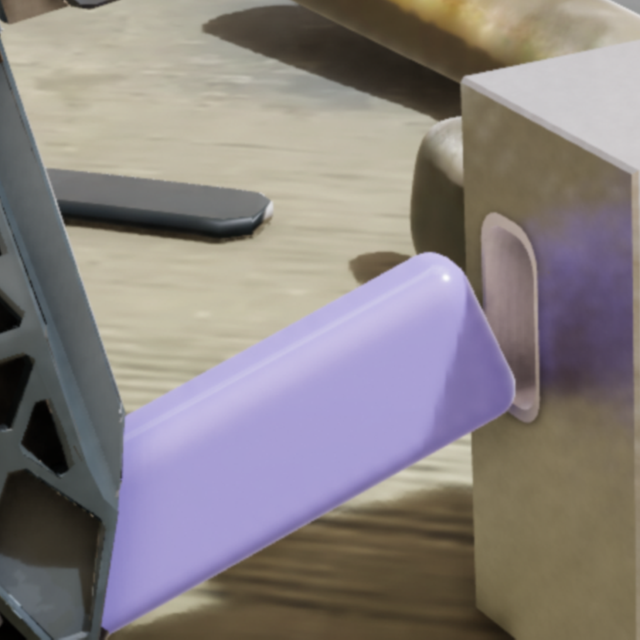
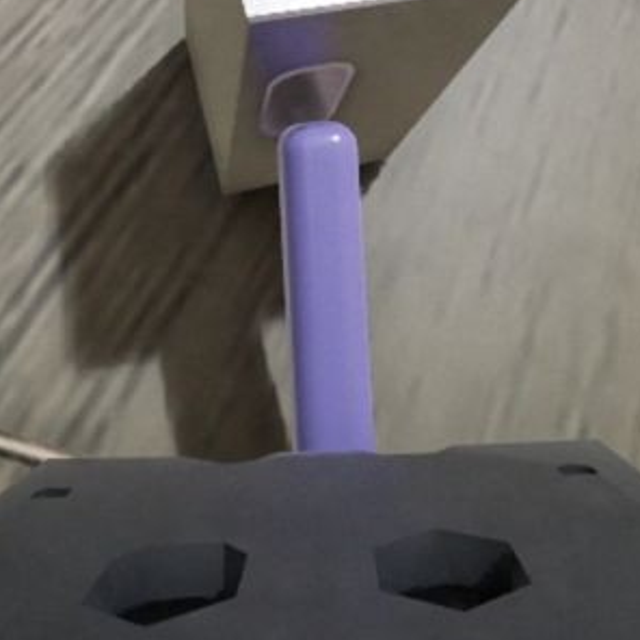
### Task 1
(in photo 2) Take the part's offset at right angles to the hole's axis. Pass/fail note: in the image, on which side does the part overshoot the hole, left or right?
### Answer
Right

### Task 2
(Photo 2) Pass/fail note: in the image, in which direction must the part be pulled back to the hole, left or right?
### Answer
Left

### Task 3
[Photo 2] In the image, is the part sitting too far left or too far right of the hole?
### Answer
Right

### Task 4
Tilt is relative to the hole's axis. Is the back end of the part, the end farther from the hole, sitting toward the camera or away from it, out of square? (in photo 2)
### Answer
Away from it

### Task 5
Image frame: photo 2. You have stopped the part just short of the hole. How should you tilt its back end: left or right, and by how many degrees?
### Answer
Right, 13°

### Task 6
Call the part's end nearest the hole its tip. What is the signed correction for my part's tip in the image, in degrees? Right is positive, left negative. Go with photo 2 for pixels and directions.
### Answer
-13°

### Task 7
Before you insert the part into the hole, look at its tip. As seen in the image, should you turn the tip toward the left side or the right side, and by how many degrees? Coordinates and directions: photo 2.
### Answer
The left side, 13 degrees
